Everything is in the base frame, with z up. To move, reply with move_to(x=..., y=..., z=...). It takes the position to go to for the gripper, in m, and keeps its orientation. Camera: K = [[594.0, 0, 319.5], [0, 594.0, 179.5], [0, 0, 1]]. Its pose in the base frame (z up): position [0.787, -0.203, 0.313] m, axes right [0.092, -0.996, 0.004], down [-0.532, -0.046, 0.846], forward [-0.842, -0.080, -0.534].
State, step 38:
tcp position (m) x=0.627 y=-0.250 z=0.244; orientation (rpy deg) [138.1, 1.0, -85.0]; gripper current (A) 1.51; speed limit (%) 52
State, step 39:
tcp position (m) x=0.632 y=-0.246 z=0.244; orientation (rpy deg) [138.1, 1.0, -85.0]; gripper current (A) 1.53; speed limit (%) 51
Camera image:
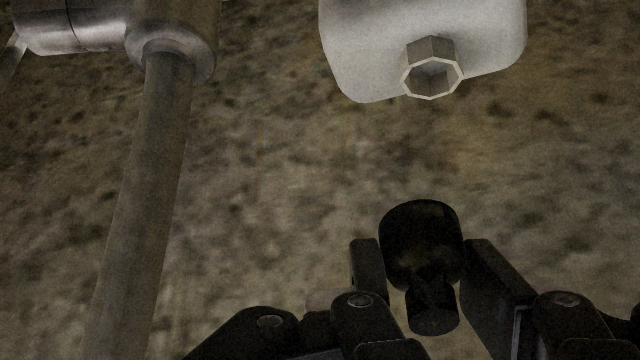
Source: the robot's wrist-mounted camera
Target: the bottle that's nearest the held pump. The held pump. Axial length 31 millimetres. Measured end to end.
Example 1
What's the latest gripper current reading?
1.53 A

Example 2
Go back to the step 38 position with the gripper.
move_to(x=0.627, y=-0.250, z=0.244)

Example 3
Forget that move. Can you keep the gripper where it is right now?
move_to(x=0.632, y=-0.246, z=0.244)

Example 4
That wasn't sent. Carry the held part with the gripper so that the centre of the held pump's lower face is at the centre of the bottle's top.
move_to(x=0.645, y=-0.251, z=0.199)
